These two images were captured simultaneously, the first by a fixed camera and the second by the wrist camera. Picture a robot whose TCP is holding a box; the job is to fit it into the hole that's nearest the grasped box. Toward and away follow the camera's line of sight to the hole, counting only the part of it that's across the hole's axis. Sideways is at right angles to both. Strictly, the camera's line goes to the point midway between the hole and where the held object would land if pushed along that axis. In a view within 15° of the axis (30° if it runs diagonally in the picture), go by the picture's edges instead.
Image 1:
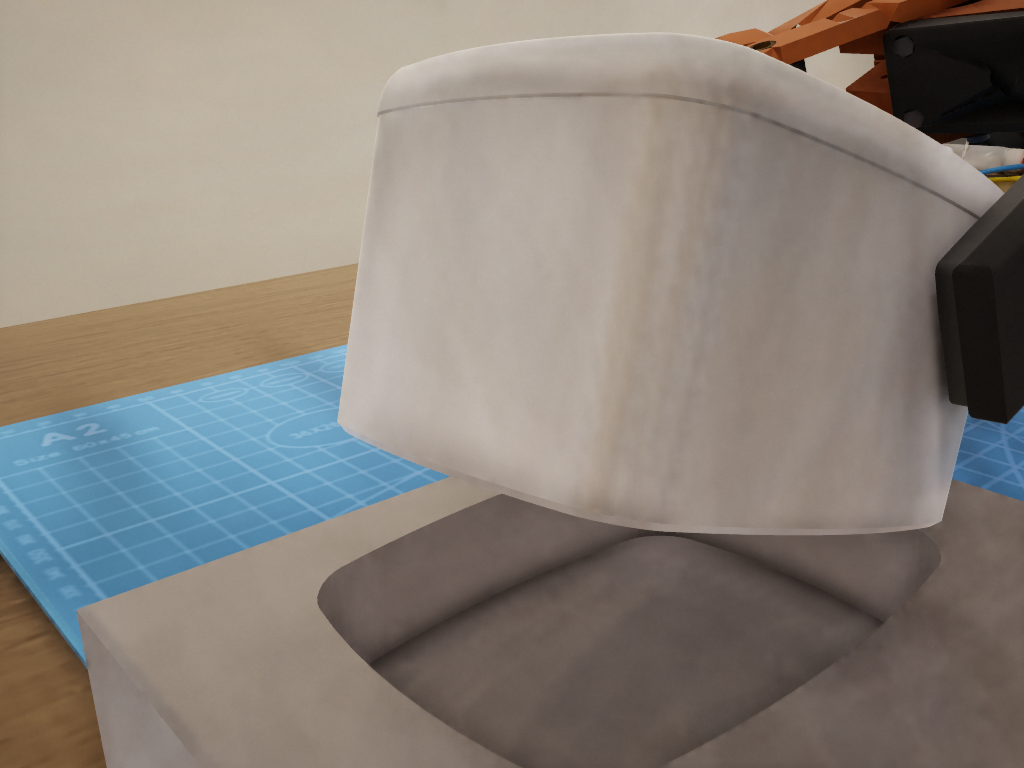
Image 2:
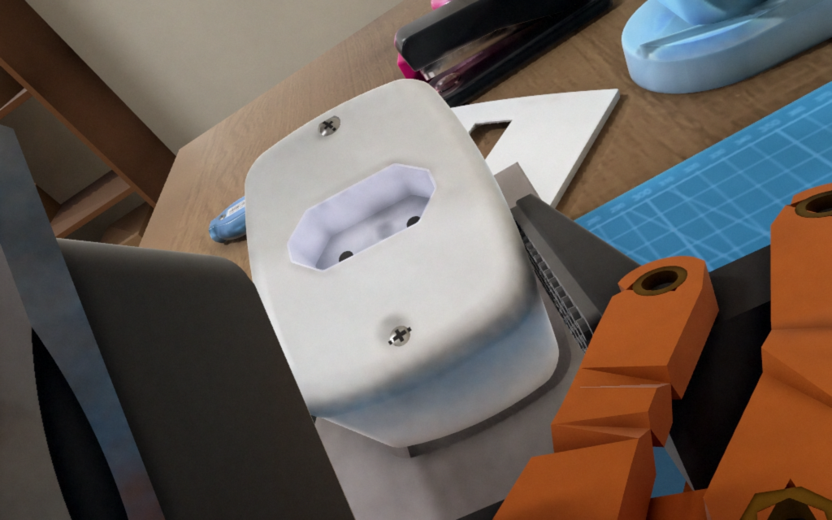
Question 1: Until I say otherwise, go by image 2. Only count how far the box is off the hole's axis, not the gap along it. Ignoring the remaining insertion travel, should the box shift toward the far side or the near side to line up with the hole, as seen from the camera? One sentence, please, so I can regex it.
It should shift toward the far side.
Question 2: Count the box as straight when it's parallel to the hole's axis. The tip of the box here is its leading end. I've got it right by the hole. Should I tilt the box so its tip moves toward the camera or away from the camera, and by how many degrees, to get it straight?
Tip toward the camera, 19°
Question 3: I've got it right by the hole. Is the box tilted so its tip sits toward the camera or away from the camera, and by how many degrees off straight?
Tip away from the camera, 19°
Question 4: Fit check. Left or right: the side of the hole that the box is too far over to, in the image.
Left
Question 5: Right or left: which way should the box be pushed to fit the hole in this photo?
It should be pushed to the right.
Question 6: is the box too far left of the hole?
yes
